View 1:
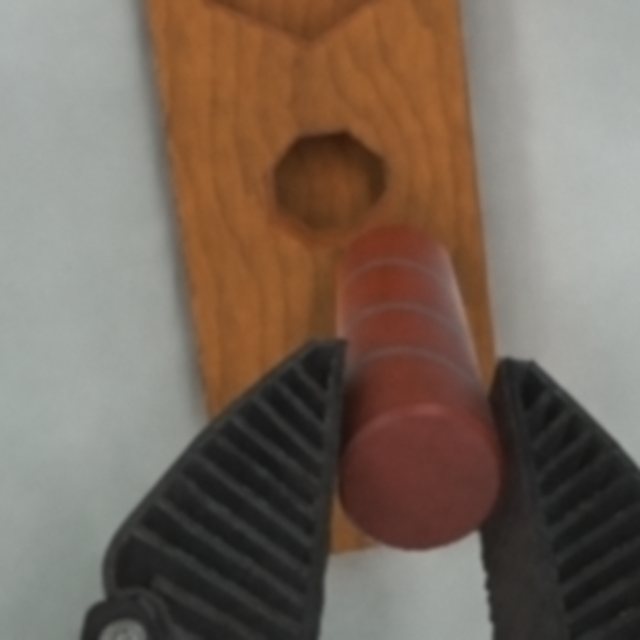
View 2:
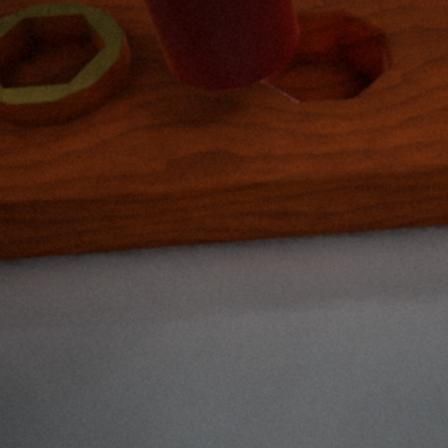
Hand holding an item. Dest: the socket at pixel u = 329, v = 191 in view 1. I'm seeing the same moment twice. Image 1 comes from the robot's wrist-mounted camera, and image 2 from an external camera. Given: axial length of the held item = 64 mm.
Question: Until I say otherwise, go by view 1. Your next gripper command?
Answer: Swing the item's rear end 6° toward the camera, pivoting on its leading end. Move the item 12.8 mm left and 15.5 mm toward the camera. Then slide it straight in.
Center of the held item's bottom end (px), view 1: (394, 275)
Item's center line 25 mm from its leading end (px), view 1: (402, 338)
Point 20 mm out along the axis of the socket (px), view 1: (327, 219)
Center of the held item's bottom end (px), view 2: (234, 47)
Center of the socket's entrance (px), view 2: (322, 53)
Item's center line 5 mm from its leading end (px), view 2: (227, 25)
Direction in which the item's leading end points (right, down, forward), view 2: [0.13, 0.59, 0.80]
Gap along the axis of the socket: 12.6 mm
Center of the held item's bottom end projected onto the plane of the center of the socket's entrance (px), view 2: (242, 100)
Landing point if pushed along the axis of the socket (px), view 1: (391, 255)

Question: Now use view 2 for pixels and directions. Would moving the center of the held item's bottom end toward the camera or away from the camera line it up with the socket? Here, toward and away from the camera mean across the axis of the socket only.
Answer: Away

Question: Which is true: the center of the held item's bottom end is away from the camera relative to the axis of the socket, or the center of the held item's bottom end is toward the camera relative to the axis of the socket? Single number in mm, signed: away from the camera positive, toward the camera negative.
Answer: -11.5

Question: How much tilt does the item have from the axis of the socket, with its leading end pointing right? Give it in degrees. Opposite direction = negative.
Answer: 6
